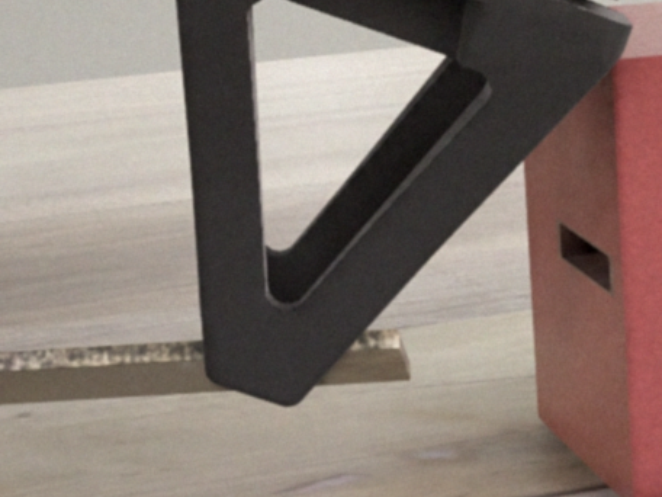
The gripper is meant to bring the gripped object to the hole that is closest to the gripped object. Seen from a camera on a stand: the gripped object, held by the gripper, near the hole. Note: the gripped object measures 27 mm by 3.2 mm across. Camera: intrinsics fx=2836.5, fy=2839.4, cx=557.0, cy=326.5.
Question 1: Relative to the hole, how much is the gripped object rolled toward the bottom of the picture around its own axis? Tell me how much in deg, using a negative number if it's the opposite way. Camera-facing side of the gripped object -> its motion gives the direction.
-25.2
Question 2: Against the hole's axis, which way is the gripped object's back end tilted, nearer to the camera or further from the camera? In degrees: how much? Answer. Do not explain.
Further, 14.0 degrees
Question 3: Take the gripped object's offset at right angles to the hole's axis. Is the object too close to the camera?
Yes.
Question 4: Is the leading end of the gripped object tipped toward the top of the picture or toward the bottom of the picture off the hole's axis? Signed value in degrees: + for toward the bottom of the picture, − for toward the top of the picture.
+3.0
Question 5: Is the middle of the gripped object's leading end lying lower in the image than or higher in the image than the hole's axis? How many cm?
Lower, 1.22 cm
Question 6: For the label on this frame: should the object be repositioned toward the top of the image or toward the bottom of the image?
Top
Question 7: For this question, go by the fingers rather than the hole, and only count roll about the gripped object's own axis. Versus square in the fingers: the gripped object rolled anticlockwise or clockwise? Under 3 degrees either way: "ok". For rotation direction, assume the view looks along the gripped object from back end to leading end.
Anticlockwise
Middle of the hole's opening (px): [584, 256]
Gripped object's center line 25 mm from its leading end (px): [244, 364]
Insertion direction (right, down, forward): [0.96, -0.11, 0.24]
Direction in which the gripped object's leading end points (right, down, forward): [1.00, -0.06, 0.00]
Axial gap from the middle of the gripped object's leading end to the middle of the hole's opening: 3.13 cm
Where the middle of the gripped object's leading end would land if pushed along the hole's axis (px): [598, 332]
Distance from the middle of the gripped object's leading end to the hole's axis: 1.27 cm
